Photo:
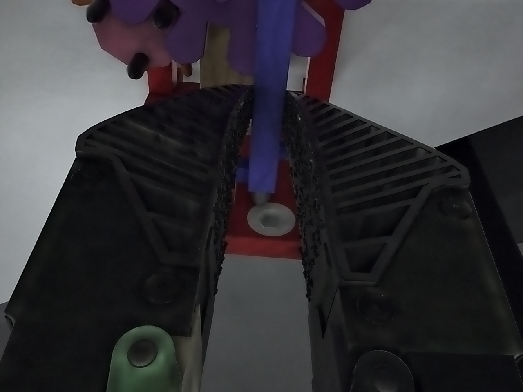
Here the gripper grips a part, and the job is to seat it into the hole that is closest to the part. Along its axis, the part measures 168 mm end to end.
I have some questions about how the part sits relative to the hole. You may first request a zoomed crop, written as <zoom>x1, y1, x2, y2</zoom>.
<zoom>180, 110, 310, 240</zoom>
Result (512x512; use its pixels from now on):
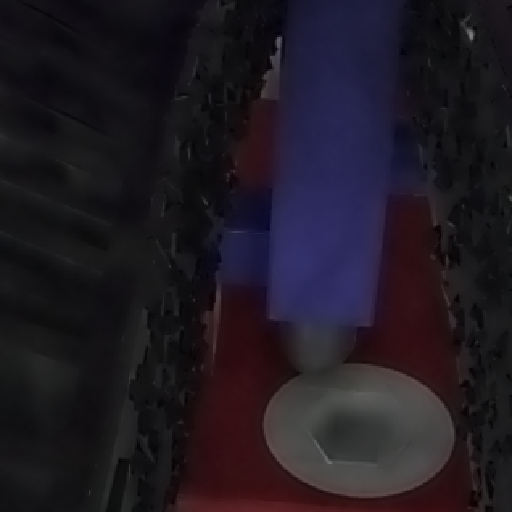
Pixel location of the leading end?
[315, 358]
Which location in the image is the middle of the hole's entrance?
[358, 430]
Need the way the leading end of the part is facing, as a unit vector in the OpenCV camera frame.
[-0.06, 0.68, 0.73]
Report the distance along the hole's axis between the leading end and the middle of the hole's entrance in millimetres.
3 mm
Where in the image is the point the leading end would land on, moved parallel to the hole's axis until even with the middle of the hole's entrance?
[312, 388]
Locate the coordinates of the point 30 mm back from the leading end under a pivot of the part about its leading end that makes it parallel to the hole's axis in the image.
[342, 38]
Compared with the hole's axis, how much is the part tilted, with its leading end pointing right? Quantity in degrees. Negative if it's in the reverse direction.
0
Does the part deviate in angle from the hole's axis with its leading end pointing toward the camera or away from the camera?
away
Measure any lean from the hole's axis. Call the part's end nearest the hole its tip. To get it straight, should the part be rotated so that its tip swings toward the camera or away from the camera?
Toward the camera
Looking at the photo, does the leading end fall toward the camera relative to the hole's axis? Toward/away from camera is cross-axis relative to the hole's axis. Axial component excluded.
no
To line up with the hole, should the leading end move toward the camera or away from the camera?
toward
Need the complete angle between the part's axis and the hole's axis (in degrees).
5 degrees
